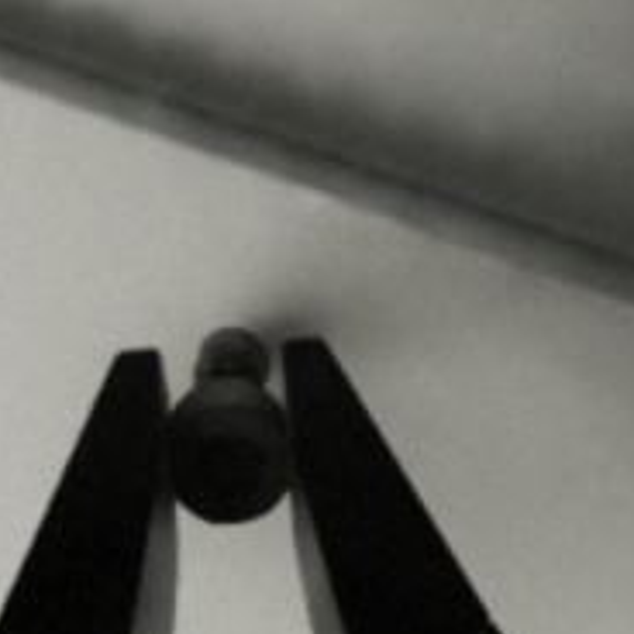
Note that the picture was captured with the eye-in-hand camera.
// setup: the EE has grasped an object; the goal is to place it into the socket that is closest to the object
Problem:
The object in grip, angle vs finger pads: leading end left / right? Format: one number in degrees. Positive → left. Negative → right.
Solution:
0
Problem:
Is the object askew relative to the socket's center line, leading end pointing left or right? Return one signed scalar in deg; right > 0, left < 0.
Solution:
-22
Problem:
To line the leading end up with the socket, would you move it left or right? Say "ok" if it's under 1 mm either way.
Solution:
ok
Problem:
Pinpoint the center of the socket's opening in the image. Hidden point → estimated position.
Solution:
x=234, y=364
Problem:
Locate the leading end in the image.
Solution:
x=226, y=374
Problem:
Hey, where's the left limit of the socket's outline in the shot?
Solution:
x=198, y=360
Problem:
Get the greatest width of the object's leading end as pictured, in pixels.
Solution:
70 px
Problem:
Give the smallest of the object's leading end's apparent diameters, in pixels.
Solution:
65 px
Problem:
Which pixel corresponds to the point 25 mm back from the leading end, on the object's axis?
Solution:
x=229, y=453
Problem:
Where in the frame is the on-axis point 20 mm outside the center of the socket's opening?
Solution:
x=163, y=421
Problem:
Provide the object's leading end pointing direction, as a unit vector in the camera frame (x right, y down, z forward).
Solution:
[-0.03, -0.34, 0.94]
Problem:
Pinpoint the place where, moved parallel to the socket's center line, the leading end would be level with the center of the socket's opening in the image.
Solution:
x=237, y=365
